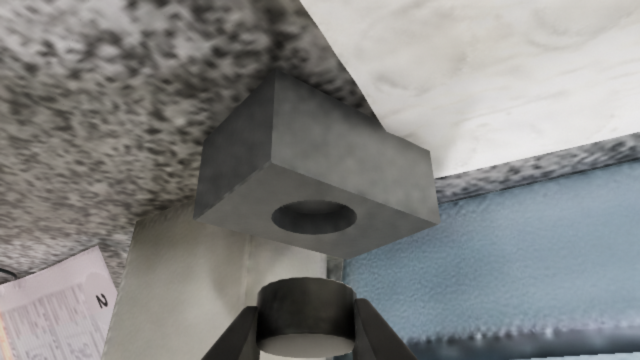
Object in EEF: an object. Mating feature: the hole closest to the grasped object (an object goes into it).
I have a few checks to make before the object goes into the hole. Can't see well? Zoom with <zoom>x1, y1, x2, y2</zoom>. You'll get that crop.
<zoom>180, 60, 480, 360</zoom>
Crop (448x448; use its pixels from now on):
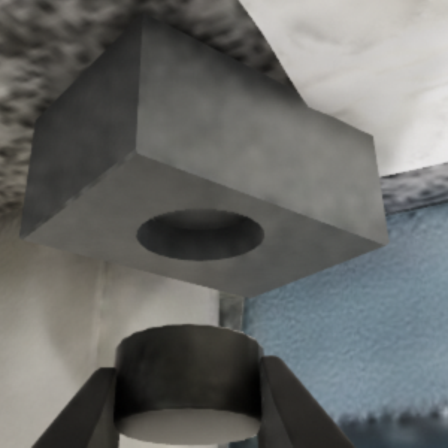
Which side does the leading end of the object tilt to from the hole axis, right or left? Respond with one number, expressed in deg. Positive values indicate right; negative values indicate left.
0
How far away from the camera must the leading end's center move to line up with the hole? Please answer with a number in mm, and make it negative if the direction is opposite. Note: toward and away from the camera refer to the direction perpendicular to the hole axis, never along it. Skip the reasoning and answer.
16.6
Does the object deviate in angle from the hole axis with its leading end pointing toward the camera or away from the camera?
Away
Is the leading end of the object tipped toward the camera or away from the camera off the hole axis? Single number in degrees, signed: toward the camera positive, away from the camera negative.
-5
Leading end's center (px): (189, 350)
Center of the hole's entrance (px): (200, 237)
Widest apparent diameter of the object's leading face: 149 px
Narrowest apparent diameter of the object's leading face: 52 px
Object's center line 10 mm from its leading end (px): (189, 409)
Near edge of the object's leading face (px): (189, 321)
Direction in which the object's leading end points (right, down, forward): [0.00, -0.83, 0.56]
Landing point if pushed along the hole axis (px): (190, 202)
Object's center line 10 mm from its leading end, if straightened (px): (189, 410)
